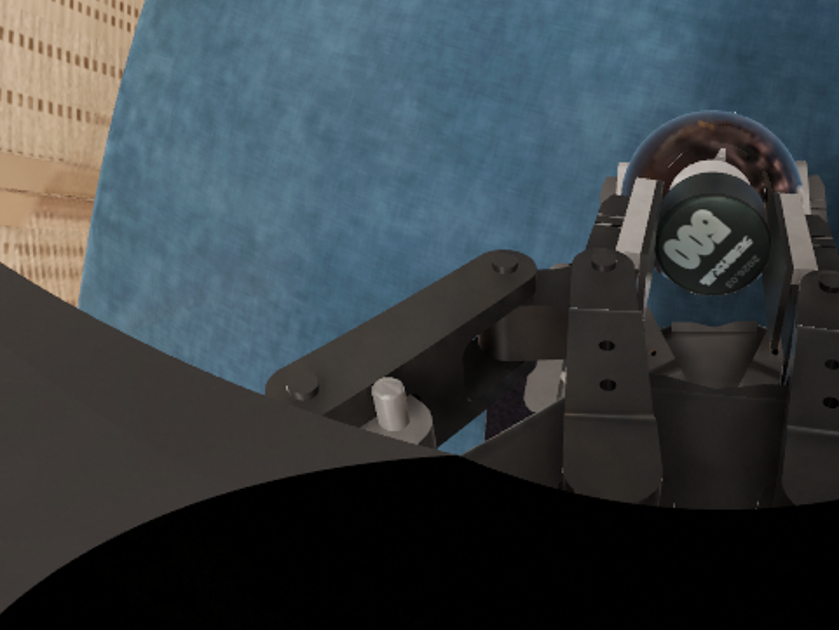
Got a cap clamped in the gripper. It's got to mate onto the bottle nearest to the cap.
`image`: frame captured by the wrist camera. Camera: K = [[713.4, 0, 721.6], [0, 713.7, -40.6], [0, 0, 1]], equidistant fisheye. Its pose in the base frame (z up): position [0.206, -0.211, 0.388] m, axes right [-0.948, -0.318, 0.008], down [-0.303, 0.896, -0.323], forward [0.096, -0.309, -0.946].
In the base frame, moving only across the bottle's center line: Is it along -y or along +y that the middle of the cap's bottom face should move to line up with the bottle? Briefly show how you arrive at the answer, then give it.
Move right ≈ -0.6 mm, along [-0.95, -0.32, 0.00]
Move toward the bottom of the picture ≈ -4.5 mm, along [-0.32, 0.95, 0.00]
y: -0.6 × -0.32 + -4.5 × 0.95 = -4.1 mm
Answer: -y
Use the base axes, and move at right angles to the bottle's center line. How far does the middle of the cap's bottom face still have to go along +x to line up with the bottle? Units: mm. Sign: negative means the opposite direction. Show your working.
Move right ≈ -0.6 mm, along [-0.95, -0.32, 0.00]
Move toward the bottom of the picture ≈ -4.5 mm, along [-0.32, 0.95, 0.00]
x: -0.6 × -0.95 + -4.5 × -0.32 = 2.0 mm
Answer: 2.0
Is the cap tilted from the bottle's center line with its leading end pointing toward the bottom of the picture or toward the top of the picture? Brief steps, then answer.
Leading end at (712, 221)
10 mm back along its center line: (712, 238)
If it were straight, that would be at (712, 222)
The difference has a component of 15.8 px toward the bottom of the picture
At about 4.01 px/mm, that's 15.8 / 4.01 = 3.9 mm
Its rear end leans asin(3.9 / 10) = 23° that way, so its leading end points toward the top of the picture
Answer: Up
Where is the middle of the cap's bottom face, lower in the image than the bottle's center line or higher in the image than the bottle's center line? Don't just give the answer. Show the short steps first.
Leading end at (712, 221), bottle at (710, 203)
Gap along the axis ≈ 10.7 mm
Pushed straight on, it lands at (713, 219)
Its miss has a component of 16.3 px toward the bottom of the picture
Scale that way ≈ 3.6 px/mm
Offset = 16.3 / 3.6 = 4.5 mm
Answer: Lower
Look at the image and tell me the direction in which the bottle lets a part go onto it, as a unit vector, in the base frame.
[0.00, 0.00, -1.00]
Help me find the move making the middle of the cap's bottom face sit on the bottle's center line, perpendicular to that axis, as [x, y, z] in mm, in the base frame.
[2.0, -4.1, 0.0]
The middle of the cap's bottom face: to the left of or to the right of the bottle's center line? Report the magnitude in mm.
0.6 mm right
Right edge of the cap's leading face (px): (767, 220)
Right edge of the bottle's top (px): (755, 203)
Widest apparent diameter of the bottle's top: 89 px
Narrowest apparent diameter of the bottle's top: 86 px
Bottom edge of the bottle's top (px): (710, 246)
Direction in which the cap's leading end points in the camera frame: [-0.01, -0.08, 1.00]
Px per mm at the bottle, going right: 3.7
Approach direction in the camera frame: [-0.01, 0.32, 0.95]
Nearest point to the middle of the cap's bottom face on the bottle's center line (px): (710, 203)
